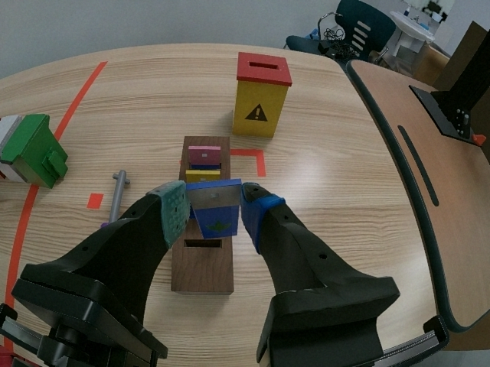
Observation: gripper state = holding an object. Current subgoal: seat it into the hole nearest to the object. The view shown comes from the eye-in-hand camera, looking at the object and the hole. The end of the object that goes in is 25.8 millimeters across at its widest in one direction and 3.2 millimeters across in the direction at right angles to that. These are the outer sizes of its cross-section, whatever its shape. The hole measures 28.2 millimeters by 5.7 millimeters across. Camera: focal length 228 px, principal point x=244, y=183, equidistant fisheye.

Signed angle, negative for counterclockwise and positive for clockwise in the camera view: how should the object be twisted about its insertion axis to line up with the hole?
5.6°
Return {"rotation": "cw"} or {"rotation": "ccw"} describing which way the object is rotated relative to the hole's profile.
{"rotation": "ccw"}
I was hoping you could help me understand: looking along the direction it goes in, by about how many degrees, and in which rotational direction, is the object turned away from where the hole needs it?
5.6° counterclockwise
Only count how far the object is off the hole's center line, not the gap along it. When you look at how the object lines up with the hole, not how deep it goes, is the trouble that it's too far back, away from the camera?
Yes
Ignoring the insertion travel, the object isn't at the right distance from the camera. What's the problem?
It's too far from the camera.
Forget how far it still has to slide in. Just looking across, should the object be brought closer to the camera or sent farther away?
closer
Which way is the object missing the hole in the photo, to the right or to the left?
It's missing it to the right.
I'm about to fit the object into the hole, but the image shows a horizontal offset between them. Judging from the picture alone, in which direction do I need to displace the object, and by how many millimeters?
Left, 14.0 mm.
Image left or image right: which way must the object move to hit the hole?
Image left
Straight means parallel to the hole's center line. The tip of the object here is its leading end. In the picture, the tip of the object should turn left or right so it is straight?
left
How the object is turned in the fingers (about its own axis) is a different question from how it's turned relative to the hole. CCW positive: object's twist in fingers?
+6.9°
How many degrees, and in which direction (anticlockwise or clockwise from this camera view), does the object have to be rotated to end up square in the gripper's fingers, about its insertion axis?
6.9°, clockwise
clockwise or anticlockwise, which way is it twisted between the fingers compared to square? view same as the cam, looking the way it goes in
anticlockwise
